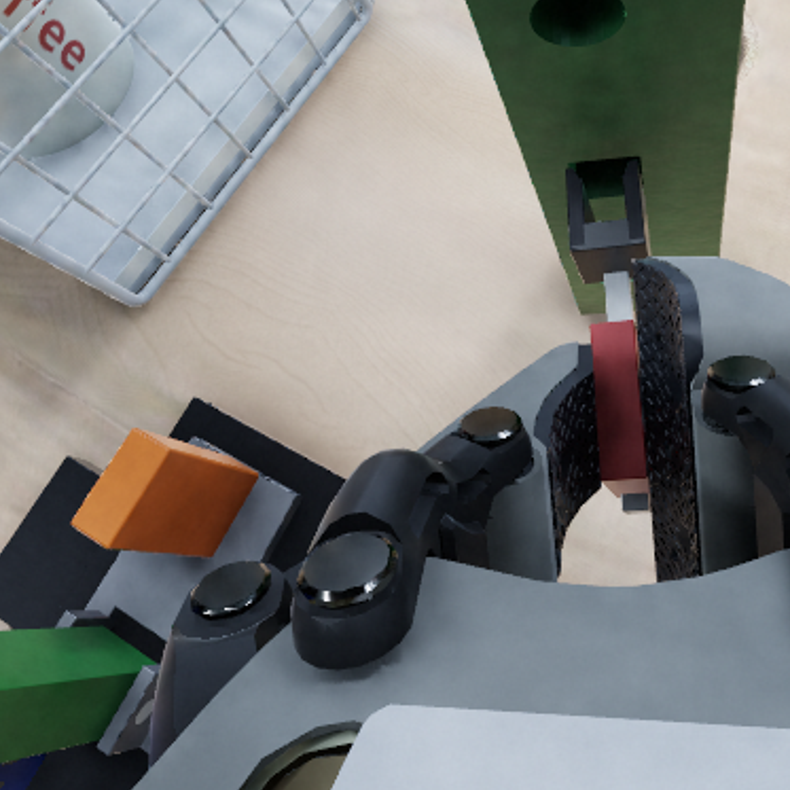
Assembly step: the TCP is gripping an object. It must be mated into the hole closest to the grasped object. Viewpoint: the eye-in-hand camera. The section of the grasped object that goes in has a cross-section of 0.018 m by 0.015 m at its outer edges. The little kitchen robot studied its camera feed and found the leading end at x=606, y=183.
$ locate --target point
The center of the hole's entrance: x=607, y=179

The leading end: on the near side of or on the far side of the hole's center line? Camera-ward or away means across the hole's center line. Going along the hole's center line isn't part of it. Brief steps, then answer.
Leading end at x=606, y=183, hole at x=607, y=179
Gap along the axis ≈ 6.7 mm
Pushed straight in, it lands at x=604, y=156
Its miss has a component of 22.7 px to the near side
Scale that way ≈ 2.1 px/mm
Offset = 22.7 / 2.1 = 10.8 mm
Final answer: near side

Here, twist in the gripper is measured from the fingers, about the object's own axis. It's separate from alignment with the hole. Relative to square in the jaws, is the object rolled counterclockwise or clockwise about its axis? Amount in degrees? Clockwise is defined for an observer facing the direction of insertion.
counterclockwise, 5°

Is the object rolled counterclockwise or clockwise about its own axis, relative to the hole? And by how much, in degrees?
counterclockwise, 3°

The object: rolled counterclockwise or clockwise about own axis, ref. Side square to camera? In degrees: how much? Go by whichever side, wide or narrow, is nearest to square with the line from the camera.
counterclockwise, 5°

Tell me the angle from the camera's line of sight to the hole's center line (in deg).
63°
